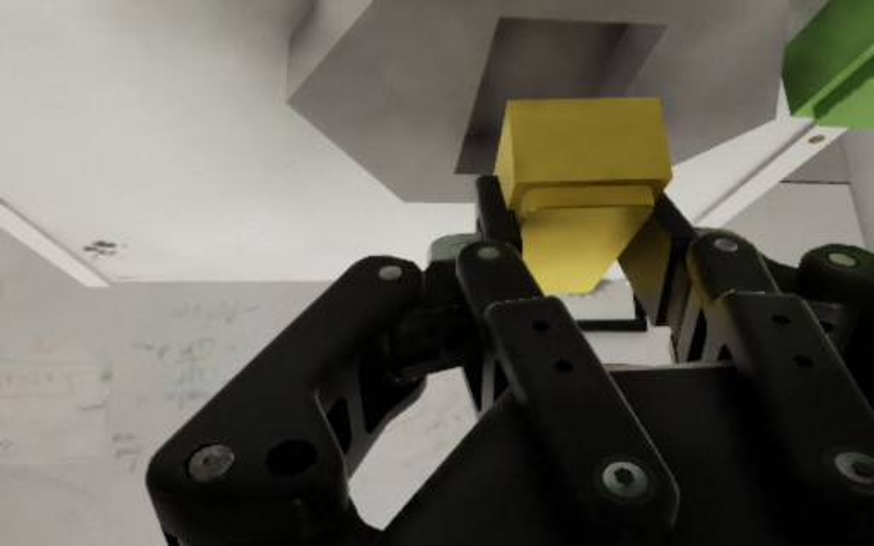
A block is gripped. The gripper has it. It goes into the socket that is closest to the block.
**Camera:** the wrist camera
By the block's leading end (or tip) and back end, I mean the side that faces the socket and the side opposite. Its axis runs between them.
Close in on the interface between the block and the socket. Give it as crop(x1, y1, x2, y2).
crop(280, 0, 740, 460)
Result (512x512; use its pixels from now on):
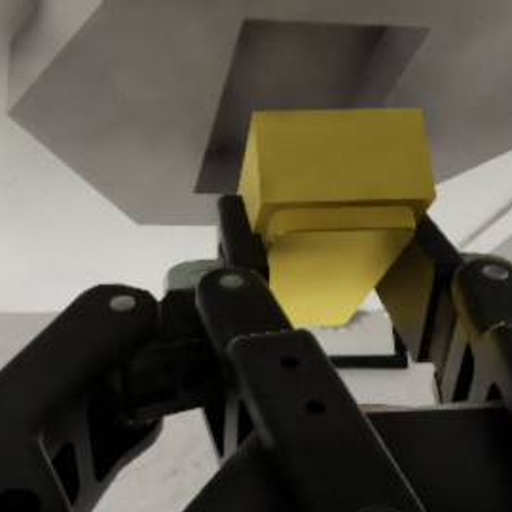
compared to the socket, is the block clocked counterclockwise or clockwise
counterclockwise
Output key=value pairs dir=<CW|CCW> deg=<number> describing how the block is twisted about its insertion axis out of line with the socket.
dir=CCW deg=6
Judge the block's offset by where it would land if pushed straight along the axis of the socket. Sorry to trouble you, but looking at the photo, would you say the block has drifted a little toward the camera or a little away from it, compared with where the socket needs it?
away
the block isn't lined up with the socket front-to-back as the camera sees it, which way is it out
back, away from the camera
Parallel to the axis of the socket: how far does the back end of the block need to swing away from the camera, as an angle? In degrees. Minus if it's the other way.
1
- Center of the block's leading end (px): (306, 190)
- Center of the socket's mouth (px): (290, 126)
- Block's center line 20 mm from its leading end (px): (314, 271)
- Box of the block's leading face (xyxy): [226, 106, 421, 249]
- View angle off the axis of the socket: 58 degrees
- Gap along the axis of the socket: 14.3 mm
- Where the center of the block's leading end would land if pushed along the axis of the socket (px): (300, 137)
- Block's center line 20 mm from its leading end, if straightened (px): (314, 271)
